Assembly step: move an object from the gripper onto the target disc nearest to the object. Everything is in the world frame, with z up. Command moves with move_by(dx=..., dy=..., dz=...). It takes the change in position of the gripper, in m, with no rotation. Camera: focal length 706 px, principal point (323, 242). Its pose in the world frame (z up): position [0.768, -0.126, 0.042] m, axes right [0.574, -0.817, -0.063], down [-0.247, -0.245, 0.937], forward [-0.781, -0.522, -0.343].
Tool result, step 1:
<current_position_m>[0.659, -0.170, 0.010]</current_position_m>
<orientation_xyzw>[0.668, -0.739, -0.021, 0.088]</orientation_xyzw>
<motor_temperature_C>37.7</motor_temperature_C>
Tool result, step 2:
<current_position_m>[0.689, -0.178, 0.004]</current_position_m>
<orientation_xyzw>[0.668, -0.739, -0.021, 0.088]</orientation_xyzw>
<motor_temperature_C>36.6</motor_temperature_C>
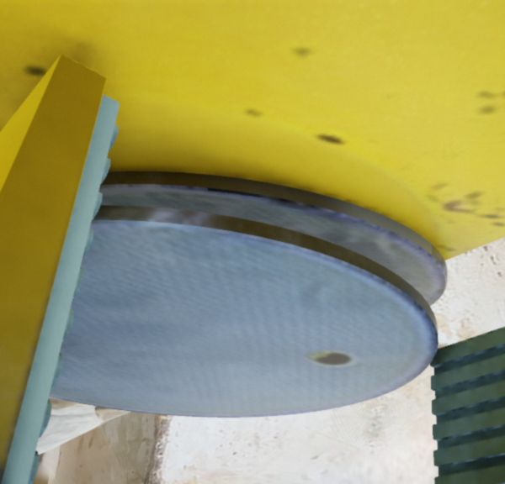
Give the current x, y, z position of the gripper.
[0.689, -0.178, 0.004]

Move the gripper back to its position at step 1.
move_by(dx=-0.030, dy=0.008, dz=0.006)

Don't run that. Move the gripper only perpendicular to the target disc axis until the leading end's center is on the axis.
move_by(dx=-0.008, dy=-0.010, dz=0.000)
